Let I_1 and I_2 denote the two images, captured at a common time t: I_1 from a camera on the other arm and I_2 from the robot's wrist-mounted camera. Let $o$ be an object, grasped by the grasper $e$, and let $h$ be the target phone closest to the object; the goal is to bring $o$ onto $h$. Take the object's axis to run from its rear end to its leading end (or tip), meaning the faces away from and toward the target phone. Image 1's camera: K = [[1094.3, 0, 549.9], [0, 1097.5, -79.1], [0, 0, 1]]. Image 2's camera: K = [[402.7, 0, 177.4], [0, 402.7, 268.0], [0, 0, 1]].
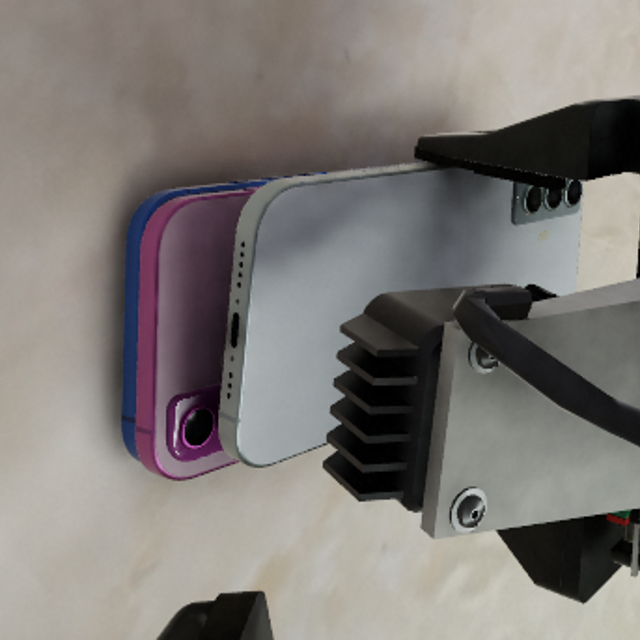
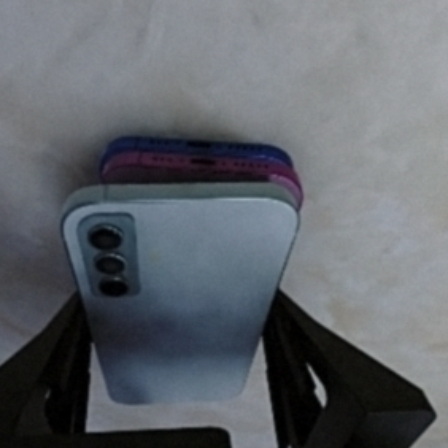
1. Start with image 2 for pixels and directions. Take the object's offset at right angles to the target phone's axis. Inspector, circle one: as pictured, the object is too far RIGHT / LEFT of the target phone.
Left

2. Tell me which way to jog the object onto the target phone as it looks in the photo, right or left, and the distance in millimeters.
Right, 5.6 millimeters

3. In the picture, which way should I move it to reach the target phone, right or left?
right

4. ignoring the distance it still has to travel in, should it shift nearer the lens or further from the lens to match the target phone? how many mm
further from the lens, 7.8 mm

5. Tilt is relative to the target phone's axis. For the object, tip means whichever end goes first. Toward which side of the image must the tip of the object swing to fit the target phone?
Right

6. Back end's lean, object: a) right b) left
a
